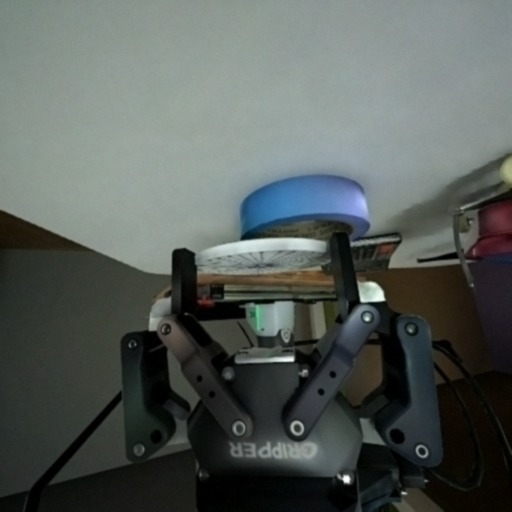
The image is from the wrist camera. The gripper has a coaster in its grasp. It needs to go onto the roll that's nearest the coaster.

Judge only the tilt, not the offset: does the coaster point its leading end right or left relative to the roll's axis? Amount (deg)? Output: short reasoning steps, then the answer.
Leading end at [263, 256]
10 mm back along its center line: [264, 269]
If it were straight, that would be at [264, 269]
The difference has a component of 0.1 px right
At about 1.33 px/mm, that's 0.1 / 1.33 = 0.1 mm
Its back end leans asin(0.1 / 10) = 1° that way, so its leading end points left
Answer: left, 1°

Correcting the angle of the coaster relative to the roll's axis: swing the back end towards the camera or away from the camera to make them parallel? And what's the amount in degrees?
towards, 1°

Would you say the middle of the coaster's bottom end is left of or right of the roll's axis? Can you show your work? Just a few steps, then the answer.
Leading end at [263, 256], roll at [301, 238]
Gap along the axis ≈ 13.2 mm
Pushed straight on, it lands at [262, 239]
Its miss has a component of 39.1 px left
Scale that way ≈ 1.3 px/mm
Offset = 39.1 / 1.3 = 30.1 mm
Answer: left
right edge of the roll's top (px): [366, 232]
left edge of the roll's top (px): [241, 244]
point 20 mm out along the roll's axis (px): [304, 263]
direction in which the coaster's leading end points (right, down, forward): [-0.06, -0.98, 0.20]
